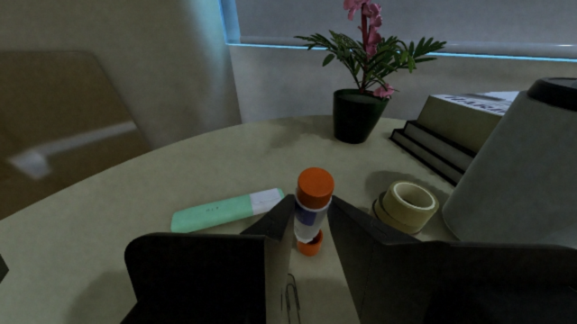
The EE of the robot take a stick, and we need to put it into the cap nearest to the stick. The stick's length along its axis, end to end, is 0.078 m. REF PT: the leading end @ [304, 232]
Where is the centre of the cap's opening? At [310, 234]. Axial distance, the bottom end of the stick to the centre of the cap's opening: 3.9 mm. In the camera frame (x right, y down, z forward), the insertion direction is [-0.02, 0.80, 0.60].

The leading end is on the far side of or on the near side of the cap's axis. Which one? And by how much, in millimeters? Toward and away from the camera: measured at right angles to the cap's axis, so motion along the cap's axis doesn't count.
near side, 2.5 mm
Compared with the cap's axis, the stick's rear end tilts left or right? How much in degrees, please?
right, 1.9°
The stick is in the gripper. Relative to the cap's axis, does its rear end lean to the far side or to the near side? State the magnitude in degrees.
near side, 12.7°
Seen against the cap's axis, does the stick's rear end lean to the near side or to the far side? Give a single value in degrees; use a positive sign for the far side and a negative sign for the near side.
-12.7
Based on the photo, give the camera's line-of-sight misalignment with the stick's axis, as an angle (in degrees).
18.5°
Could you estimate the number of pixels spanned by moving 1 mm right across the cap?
1.2
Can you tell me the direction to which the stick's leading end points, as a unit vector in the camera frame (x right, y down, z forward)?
[0.00, 0.65, 0.76]
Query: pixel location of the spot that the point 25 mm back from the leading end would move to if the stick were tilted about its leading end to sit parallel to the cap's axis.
[307, 214]
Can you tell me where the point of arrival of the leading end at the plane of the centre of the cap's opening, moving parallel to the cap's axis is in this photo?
[304, 235]
